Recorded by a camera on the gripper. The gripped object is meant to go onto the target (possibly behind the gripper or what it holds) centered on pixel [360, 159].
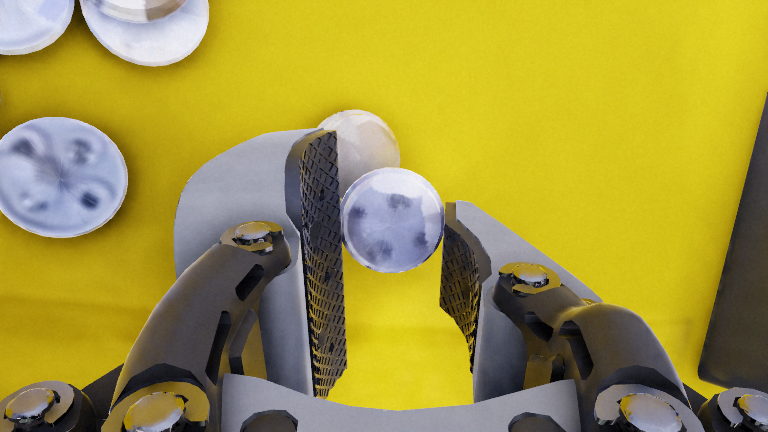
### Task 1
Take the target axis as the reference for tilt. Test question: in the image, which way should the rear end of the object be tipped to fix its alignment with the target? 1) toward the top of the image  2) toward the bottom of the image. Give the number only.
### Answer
1
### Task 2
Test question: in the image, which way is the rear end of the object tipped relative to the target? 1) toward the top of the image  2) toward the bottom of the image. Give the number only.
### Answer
2
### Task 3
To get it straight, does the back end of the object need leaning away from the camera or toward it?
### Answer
Away from the camera
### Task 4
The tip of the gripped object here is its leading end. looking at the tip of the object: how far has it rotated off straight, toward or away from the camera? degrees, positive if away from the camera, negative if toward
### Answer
+20°
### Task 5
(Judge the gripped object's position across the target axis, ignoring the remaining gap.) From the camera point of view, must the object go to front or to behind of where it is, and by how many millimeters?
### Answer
To front, 6.1 mm
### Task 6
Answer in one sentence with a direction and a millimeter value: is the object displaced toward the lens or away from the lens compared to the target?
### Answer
It is displaced 6.1 mm away from the lens.
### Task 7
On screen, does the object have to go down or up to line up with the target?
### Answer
Up
